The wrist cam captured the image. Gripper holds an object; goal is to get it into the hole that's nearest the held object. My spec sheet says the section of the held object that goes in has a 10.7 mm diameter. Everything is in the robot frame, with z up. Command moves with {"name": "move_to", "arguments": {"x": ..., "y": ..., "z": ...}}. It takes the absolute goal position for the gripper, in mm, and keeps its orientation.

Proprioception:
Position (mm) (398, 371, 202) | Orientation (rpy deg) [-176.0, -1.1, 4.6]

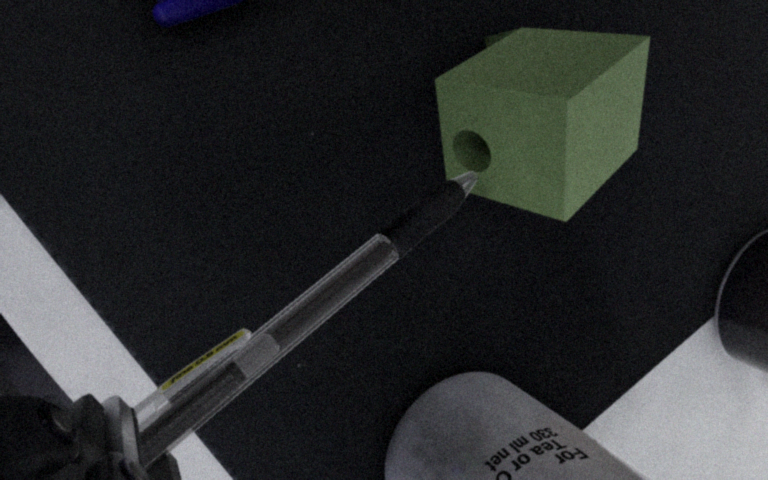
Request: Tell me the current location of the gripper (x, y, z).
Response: (398, 371, 202)
